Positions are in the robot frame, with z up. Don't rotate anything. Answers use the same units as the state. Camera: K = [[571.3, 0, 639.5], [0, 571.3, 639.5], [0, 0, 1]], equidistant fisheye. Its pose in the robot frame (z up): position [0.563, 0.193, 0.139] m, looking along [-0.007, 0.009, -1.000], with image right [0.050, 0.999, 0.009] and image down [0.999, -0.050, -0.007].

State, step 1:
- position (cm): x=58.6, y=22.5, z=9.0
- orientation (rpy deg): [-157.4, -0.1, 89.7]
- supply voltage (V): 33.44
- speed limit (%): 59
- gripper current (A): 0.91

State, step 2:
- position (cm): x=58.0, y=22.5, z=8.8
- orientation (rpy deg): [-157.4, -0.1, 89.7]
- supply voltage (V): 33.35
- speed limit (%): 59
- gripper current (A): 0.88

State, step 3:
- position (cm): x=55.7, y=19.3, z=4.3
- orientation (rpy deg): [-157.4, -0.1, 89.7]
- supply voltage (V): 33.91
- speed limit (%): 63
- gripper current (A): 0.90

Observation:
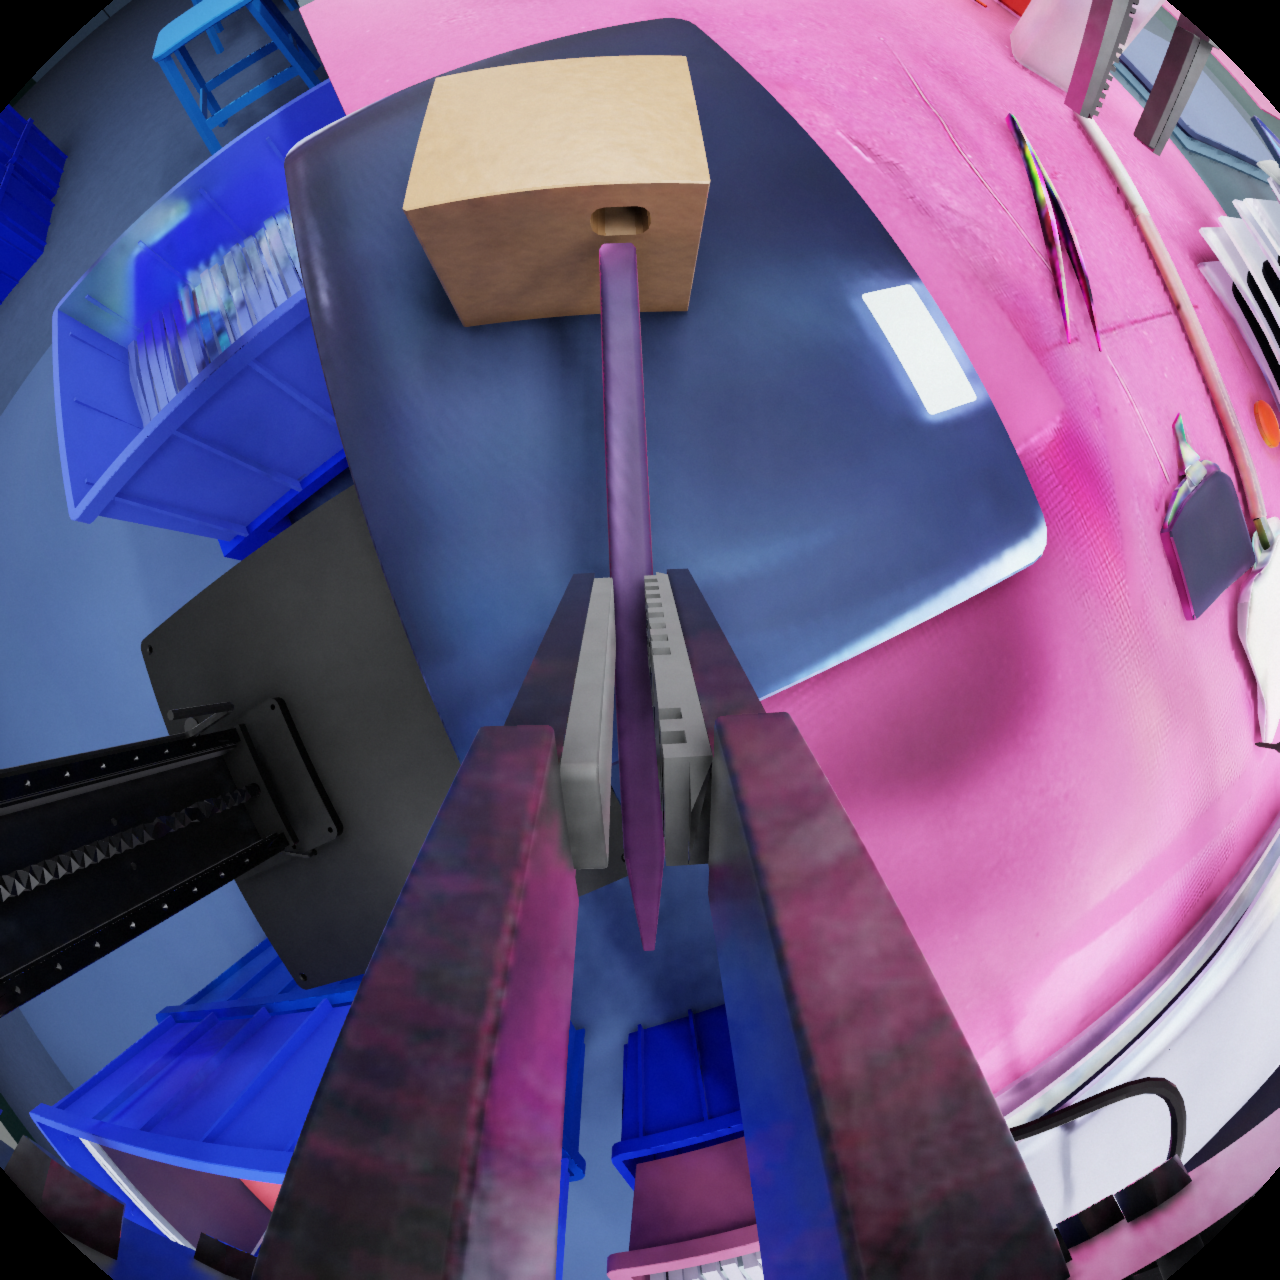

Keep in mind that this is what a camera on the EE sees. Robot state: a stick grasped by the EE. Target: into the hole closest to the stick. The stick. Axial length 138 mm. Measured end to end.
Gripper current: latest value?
0.90 A
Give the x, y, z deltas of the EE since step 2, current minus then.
x=-2.3, y=-3.2, z=-4.5
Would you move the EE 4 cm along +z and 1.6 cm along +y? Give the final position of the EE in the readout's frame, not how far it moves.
x=55.7, y=20.9, z=8.3
